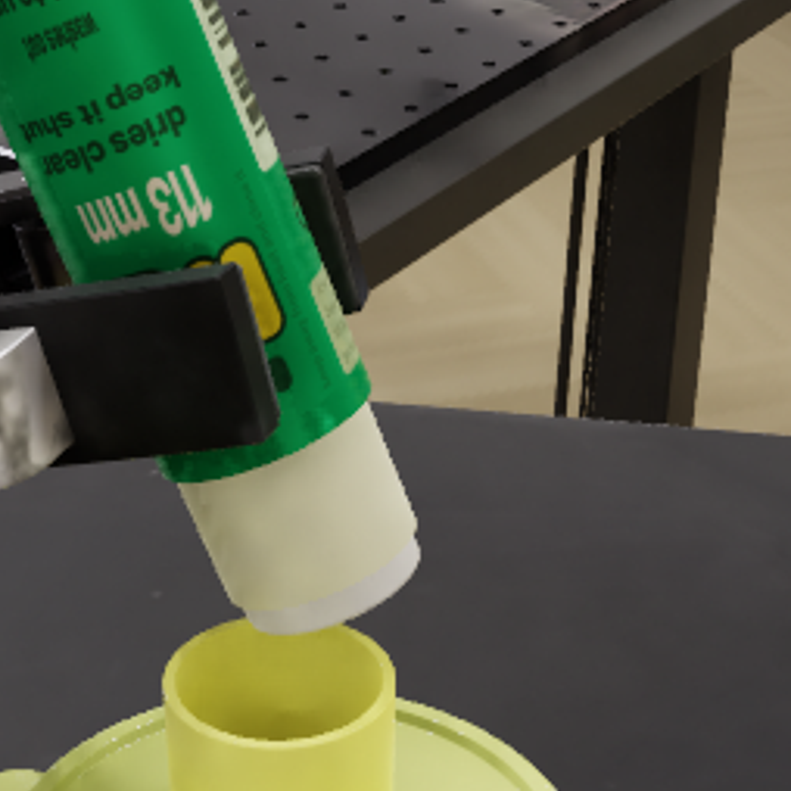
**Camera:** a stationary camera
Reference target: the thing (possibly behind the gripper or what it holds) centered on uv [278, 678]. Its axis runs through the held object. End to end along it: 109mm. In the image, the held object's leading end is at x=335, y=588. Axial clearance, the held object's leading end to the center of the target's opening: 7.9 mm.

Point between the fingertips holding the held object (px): x=309, y=290
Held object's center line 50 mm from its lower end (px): x=188, y=249
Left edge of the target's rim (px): x=174, y=680
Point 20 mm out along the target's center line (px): x=275, y=549
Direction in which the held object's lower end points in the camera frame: [0.37, 0.85, 0.38]
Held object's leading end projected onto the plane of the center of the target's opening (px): x=335, y=636
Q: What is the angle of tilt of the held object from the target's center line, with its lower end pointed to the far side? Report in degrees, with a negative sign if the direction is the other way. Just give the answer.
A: -9
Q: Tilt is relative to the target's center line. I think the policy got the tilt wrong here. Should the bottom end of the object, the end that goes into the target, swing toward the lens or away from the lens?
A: away
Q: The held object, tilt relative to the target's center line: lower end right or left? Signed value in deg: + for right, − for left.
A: 21
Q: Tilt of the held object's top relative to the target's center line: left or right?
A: Left
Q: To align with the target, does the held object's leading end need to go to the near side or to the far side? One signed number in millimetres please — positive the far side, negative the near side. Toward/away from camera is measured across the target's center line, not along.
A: -10
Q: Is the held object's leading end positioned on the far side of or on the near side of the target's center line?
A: Far side
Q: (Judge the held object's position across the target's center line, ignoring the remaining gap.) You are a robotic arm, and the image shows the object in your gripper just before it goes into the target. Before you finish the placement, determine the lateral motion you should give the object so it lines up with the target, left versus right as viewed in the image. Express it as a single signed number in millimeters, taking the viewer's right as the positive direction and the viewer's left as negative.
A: -8 mm
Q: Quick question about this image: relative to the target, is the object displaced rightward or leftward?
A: It's displaced rightward.
